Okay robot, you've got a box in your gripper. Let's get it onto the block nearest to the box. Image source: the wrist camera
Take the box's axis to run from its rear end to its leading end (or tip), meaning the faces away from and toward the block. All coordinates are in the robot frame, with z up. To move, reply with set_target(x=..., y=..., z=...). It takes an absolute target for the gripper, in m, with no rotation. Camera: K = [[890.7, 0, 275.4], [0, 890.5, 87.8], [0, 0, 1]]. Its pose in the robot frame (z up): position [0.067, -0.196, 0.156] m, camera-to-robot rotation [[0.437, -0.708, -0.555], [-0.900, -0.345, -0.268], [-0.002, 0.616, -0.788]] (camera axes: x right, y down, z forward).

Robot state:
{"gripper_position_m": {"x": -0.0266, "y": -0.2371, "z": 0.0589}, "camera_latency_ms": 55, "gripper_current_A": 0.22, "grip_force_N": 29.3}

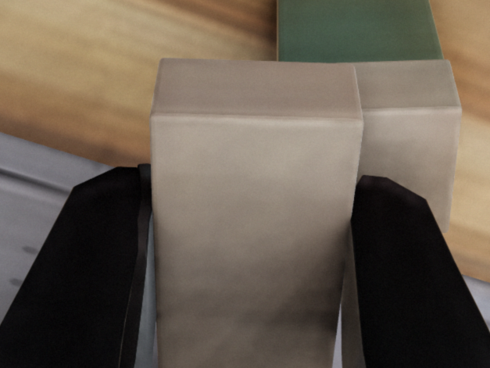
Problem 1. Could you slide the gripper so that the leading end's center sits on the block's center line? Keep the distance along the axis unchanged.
set_target(x=-0.0185, y=-0.2559, z=0.0589)
